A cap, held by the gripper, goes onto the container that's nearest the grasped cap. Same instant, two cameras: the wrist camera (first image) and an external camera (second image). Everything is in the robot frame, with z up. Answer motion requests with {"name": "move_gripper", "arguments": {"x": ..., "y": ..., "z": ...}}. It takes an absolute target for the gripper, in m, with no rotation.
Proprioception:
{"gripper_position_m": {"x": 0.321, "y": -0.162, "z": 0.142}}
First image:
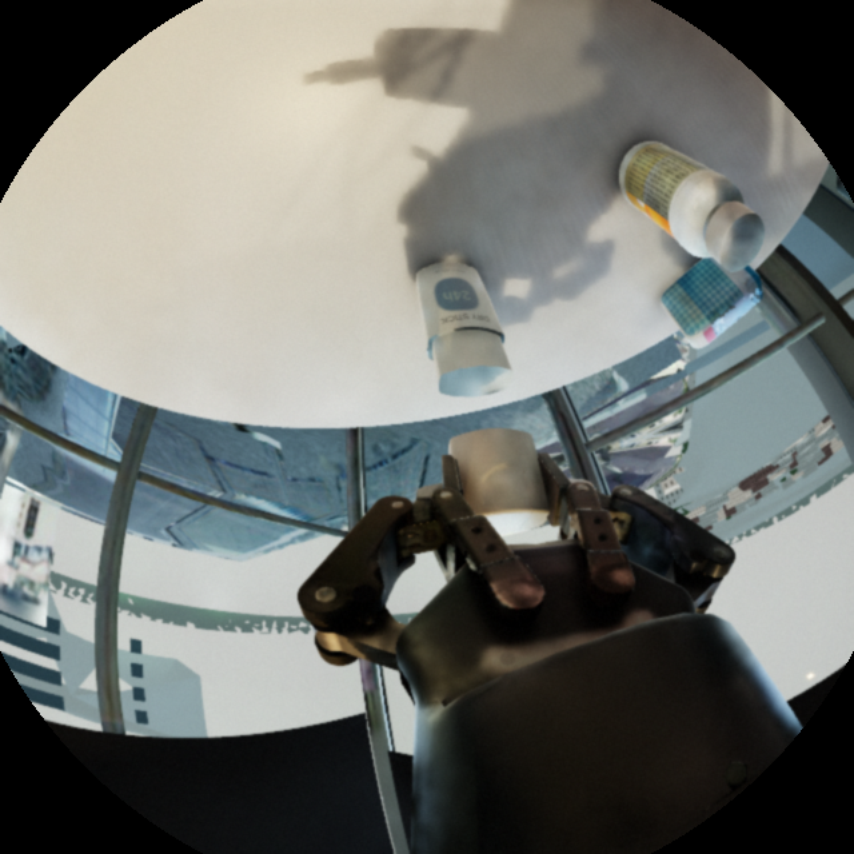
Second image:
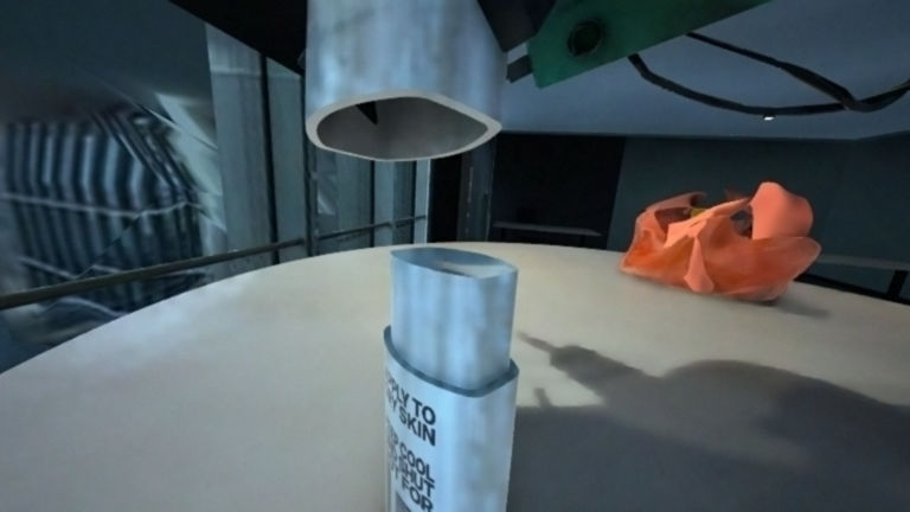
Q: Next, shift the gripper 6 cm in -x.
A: {"name": "move_gripper", "arguments": {"x": 0.261, "y": -0.162, "z": 0.142}}
